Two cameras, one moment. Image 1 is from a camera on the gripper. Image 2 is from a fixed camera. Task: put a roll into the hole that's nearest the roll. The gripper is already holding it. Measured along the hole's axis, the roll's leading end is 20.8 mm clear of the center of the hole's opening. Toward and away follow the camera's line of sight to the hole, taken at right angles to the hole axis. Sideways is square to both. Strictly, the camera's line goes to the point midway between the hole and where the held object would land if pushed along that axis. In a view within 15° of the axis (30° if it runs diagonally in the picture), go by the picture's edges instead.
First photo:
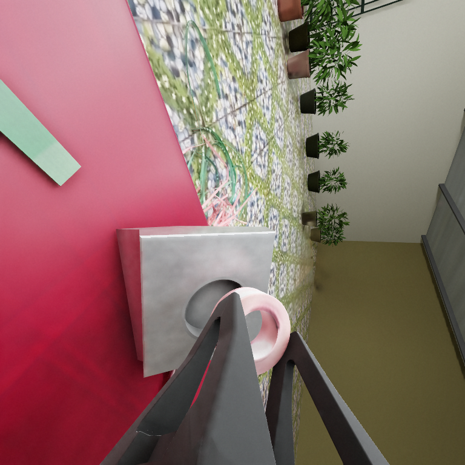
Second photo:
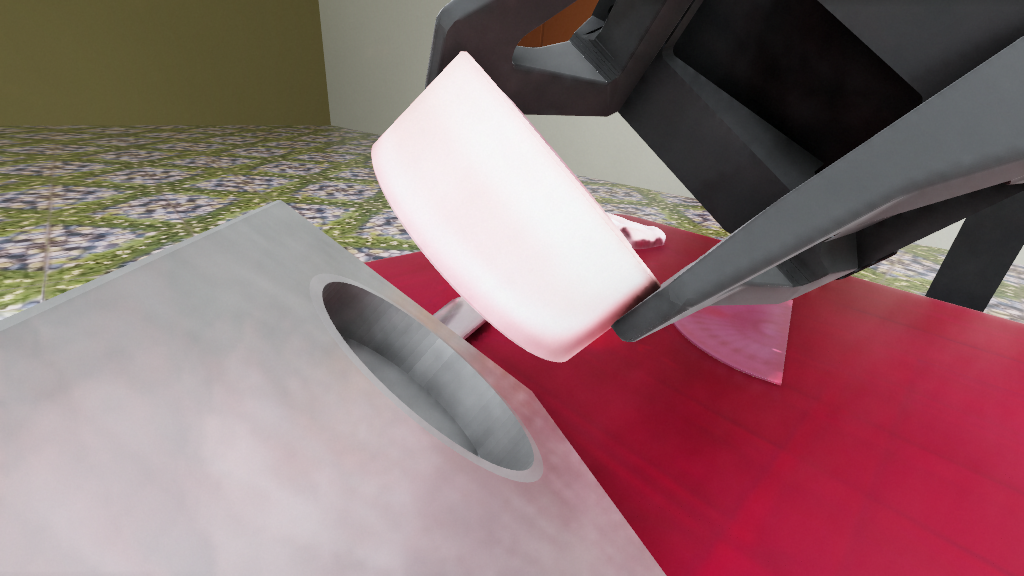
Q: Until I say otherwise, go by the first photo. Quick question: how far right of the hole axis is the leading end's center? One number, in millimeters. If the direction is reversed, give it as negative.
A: +9.1
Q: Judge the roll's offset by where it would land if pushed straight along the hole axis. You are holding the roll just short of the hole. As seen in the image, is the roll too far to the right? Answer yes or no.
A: Yes
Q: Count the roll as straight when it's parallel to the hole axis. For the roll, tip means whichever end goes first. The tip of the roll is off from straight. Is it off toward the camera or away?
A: away
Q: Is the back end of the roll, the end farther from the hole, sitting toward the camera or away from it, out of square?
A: Toward the camera
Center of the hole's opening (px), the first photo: [218, 310]
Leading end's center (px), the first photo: [243, 323]
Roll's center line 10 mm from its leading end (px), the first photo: [250, 329]
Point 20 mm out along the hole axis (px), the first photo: [229, 328]
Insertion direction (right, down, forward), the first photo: [-0.38, -0.26, 0.89]
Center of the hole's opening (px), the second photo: [435, 368]
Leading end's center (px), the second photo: [481, 250]
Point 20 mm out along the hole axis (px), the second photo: [510, 283]
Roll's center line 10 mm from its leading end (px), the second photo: [527, 208]
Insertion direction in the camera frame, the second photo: [-0.66, 0.75, -0.01]
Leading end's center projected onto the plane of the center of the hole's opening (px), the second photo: [396, 346]
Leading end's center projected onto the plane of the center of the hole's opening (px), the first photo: [230, 304]
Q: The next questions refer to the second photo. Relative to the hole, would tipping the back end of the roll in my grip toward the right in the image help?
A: No
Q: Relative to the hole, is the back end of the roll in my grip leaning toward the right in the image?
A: Yes
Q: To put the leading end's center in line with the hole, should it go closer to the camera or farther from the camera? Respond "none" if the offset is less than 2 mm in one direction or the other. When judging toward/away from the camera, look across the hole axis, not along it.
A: Farther
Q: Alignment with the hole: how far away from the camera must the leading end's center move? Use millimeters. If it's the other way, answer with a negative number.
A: +5.7
